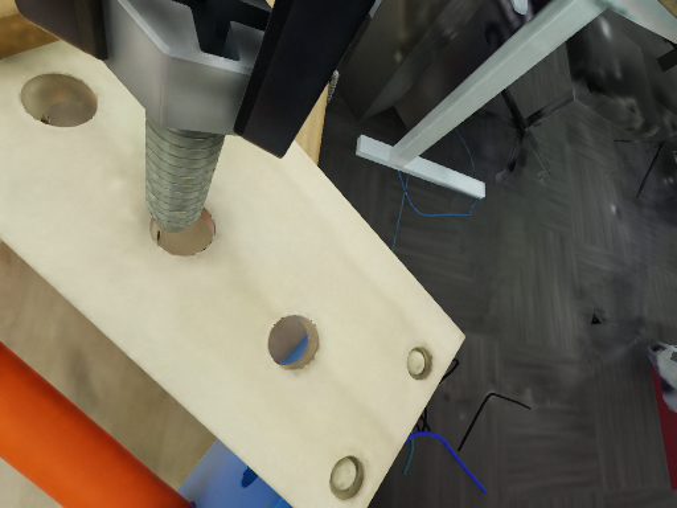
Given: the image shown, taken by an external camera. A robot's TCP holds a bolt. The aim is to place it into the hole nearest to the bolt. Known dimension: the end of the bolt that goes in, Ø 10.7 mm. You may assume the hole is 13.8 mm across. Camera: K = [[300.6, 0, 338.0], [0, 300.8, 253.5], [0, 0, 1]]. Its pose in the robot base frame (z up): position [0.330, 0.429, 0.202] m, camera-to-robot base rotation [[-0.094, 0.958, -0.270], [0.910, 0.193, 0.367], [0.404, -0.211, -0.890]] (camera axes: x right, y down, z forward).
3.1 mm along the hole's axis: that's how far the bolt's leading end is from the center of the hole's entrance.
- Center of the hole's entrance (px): x=183, y=227
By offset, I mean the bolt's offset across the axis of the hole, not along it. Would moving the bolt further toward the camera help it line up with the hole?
Yes
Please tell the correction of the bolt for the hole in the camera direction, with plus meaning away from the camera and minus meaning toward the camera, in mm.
-1.4 mm
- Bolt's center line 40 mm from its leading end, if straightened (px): x=143, y=115
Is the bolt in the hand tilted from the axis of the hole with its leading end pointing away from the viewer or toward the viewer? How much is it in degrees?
Toward, 7°
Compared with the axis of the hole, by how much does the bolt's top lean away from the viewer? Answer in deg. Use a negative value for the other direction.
7
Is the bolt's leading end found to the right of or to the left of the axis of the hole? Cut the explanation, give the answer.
Left
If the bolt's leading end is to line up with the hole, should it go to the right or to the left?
Right
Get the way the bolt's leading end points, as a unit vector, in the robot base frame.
[0.18, -0.10, -0.98]
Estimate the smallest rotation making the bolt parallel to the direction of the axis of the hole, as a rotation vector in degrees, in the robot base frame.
[6, 10, 0]
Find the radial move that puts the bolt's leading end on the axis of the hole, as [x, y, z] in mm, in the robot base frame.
[0.5, 2.4, 0.0]
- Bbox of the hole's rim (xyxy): [151, 201, 214, 255]
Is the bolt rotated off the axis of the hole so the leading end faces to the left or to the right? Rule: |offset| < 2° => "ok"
Left
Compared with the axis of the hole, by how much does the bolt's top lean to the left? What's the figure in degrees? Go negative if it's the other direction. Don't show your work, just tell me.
-9
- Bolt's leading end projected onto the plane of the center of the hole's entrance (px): x=173, y=223
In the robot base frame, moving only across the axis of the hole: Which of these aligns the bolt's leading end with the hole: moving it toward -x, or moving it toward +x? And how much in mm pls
+x, 0.5 mm
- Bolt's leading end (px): x=172, y=220
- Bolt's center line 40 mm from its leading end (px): x=193, y=86
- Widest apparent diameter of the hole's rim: 63 px
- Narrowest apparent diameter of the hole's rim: 53 px
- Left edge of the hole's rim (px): x=151, y=232
